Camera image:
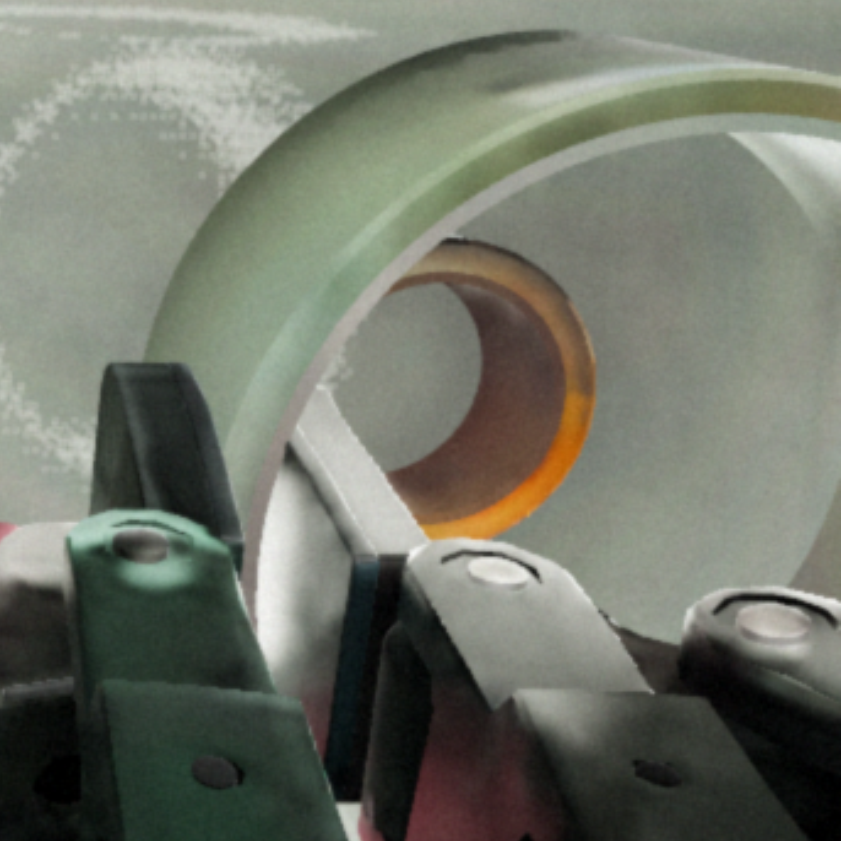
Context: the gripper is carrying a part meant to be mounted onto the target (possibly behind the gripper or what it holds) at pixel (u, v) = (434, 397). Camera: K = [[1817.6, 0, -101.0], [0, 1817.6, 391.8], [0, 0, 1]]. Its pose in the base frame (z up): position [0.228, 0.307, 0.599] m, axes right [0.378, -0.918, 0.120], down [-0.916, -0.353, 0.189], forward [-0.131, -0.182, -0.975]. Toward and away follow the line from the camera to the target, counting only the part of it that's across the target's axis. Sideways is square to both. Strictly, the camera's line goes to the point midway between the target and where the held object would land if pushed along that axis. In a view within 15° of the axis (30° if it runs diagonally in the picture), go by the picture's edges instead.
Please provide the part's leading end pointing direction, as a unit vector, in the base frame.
[0.11, -0.08, -0.99]
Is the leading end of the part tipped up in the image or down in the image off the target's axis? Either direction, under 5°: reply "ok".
Up
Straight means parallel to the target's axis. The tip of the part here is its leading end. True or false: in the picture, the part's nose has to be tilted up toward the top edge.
False
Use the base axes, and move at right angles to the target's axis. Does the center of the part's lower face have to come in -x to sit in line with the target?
Yes
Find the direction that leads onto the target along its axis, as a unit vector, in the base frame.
[0.00, 0.00, -1.00]
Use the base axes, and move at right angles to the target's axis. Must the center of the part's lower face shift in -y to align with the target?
Yes
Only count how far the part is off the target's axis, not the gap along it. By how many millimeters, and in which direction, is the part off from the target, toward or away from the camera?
12.2 mm toward the camera
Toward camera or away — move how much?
12.2 mm away from the camera.
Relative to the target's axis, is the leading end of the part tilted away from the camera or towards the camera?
Away
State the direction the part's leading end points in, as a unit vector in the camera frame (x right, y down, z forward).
[-0.01, -0.26, 0.96]
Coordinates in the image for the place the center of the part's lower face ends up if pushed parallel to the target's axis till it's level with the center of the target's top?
(359, 358)
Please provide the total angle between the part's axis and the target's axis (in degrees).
7.7°
